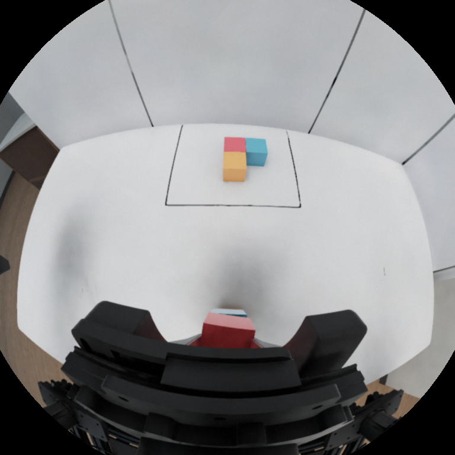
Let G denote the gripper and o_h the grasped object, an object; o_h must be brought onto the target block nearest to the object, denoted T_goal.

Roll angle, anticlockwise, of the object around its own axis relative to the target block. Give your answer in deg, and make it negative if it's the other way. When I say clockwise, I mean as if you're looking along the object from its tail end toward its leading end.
-6

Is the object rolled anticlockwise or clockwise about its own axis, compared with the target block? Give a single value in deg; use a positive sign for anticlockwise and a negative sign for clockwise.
-6

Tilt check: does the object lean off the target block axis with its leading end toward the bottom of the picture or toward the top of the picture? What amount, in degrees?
5° up

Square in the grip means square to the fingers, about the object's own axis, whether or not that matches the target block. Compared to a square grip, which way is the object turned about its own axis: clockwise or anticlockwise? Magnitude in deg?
7° clockwise
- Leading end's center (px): (225, 333)
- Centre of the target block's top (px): (227, 331)
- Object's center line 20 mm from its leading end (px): (225, 341)
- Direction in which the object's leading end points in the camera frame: [0.00, 0.25, 0.97]

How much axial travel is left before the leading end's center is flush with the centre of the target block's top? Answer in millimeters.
Can't tell exactly from nearly end-on: roughly 5 to 27 mm. A side view would help.
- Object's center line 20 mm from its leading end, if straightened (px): (225, 339)
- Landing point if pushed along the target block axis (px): (225, 329)
